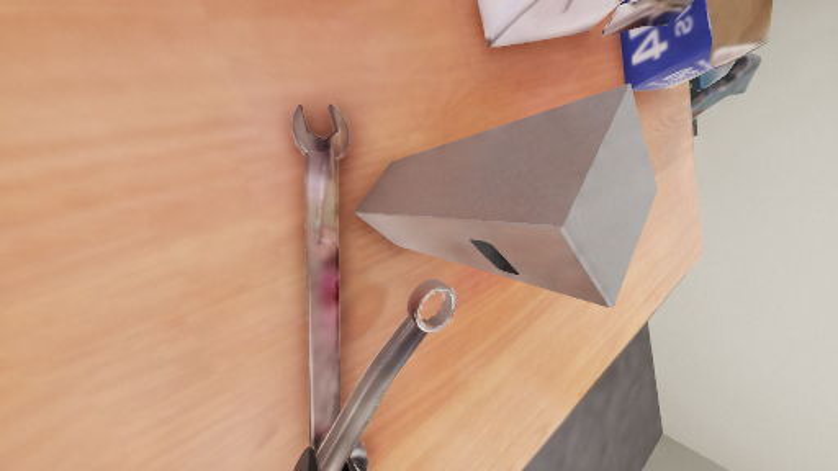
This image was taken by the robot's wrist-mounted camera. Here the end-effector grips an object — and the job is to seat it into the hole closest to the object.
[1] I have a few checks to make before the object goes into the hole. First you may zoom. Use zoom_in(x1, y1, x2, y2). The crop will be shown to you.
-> zoom_in(240, 141, 570, 471)
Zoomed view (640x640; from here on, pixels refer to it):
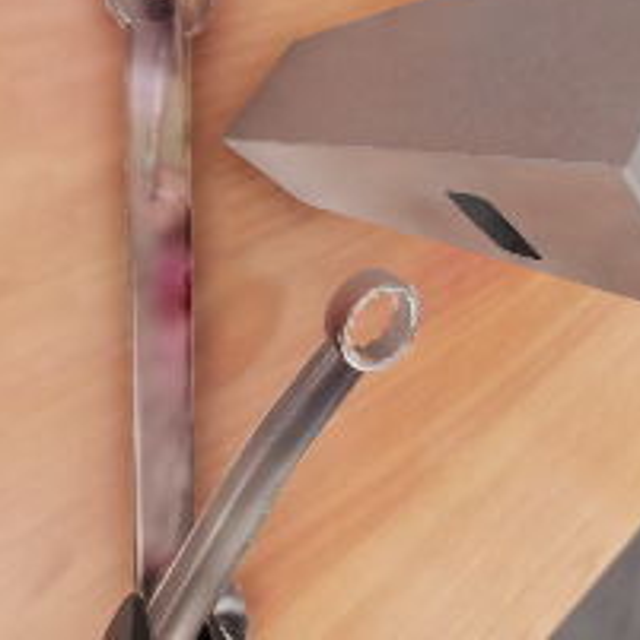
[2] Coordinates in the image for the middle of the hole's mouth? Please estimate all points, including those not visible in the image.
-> (494, 226)
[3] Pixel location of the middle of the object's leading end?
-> (399, 277)
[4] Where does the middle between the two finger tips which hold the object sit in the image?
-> (158, 590)
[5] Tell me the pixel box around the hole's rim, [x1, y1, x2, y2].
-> [440, 189, 546, 262]
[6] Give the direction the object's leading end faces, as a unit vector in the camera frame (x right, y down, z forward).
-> [0.52, -0.84, 0.13]
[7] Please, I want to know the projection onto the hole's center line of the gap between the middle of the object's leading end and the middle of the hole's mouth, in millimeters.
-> 11.5
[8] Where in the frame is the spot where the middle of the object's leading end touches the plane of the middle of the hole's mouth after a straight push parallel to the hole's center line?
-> (437, 210)
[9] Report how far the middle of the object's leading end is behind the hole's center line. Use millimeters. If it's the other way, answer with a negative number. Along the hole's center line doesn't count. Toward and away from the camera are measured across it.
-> 5.9
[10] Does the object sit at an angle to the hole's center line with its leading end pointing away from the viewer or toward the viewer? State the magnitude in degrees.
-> 6° toward
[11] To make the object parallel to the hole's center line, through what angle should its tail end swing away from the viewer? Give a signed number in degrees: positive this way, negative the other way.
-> -6
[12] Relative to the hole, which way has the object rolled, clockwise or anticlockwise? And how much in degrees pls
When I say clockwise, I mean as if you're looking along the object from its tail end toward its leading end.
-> 2° clockwise
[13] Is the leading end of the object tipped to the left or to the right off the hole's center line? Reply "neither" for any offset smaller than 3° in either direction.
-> neither
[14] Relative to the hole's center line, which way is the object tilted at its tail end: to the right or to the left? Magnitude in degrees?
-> 1° left
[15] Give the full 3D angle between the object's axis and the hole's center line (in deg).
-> 6
